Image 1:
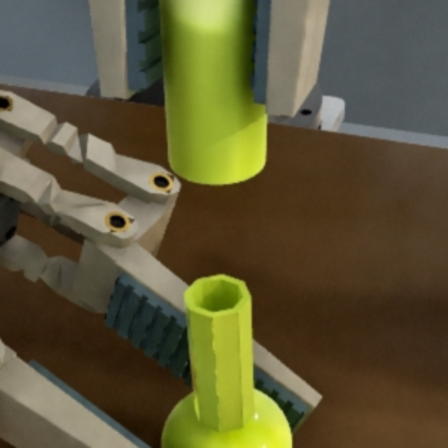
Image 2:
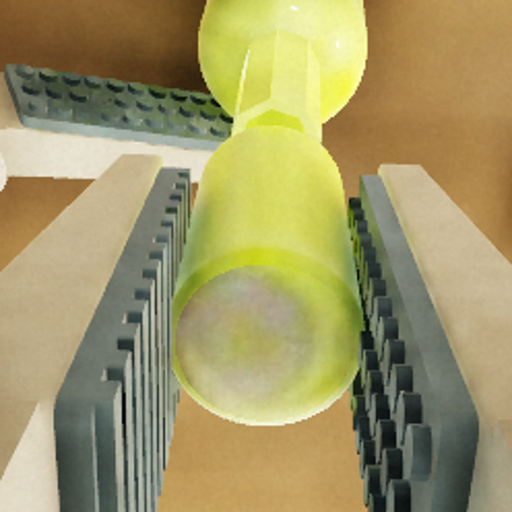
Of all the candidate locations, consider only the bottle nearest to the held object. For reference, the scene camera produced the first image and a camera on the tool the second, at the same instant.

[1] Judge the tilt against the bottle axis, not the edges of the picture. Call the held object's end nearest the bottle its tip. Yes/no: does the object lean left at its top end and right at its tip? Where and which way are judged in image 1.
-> no

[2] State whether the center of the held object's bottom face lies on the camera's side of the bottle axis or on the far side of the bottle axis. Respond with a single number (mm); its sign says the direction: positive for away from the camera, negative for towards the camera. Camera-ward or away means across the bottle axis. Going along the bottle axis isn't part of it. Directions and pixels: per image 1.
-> 3.9

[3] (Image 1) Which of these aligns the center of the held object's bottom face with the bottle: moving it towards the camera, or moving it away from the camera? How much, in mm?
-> towards, 3.9 mm

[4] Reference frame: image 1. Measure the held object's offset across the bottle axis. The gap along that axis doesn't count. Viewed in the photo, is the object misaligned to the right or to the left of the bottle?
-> Right

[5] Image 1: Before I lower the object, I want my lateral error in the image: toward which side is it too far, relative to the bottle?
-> The right.

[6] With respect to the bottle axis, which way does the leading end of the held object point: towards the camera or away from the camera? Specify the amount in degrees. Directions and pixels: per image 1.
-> towards, 4°

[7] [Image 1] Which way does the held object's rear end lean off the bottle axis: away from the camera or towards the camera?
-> away
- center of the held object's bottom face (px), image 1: (217, 163)
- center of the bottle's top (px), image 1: (217, 294)
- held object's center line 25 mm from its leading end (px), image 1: (215, 15)
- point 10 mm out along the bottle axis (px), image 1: (214, 252)
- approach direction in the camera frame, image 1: [0.04, 0.73, 0.69]
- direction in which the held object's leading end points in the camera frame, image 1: [0.01, 0.77, 0.64]
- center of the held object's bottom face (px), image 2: (270, 194)
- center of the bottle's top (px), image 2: (274, 143)
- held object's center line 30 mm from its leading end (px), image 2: (266, 311)
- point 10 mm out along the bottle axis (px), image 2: (273, 172)
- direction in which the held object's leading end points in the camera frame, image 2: [0.02, -0.54, 0.84]
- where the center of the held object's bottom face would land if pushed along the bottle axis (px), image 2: (276, 115)
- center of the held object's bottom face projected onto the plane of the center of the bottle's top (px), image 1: (222, 281)

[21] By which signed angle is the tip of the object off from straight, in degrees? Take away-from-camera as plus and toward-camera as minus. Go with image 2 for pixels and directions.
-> +4°

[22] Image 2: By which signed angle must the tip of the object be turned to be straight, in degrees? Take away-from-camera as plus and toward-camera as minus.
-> -4°
